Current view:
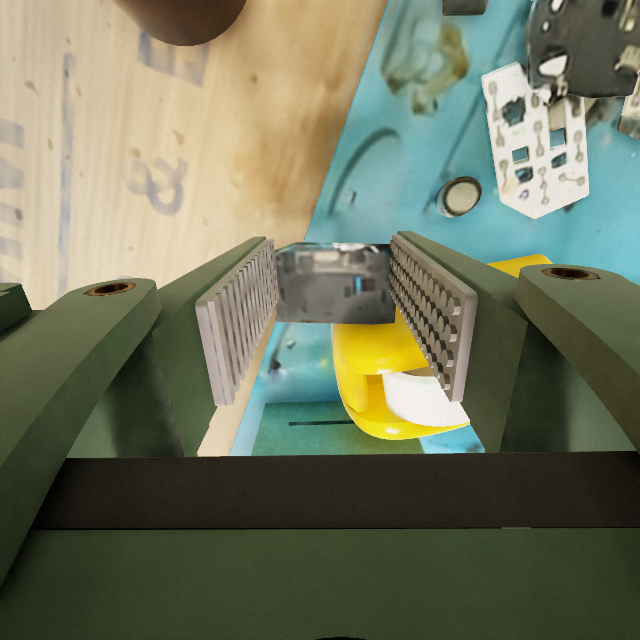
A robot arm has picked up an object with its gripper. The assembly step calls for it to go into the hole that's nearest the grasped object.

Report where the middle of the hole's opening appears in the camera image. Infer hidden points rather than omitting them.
(336, 422)
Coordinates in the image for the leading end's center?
(333, 323)
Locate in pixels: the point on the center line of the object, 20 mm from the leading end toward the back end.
(332, 277)
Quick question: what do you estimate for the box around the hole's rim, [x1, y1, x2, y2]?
[288, 419, 386, 425]
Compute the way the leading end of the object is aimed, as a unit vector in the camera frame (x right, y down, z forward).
[0.05, 0.86, 0.51]
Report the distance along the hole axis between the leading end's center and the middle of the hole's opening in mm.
58.7 mm
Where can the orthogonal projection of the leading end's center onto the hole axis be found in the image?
(333, 312)
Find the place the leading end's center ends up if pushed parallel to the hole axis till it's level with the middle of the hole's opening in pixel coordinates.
(337, 439)
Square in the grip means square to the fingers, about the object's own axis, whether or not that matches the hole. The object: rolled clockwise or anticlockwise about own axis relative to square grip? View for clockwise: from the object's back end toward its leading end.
Clockwise
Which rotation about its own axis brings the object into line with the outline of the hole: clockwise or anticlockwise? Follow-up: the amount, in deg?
7 degrees anticlockwise
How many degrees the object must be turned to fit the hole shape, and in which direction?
7° counterclockwise
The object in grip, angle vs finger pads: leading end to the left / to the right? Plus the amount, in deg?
1 degree right
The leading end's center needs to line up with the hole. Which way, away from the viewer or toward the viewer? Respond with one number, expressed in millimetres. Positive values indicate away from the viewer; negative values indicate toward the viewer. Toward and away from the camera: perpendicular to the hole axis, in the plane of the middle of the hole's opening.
11.9
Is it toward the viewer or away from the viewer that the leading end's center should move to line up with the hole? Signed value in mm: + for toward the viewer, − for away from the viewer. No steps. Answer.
-11.9
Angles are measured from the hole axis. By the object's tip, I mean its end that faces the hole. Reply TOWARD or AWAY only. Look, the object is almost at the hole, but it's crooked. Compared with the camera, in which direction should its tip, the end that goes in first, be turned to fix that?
TOWARD
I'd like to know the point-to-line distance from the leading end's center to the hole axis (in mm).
11.9
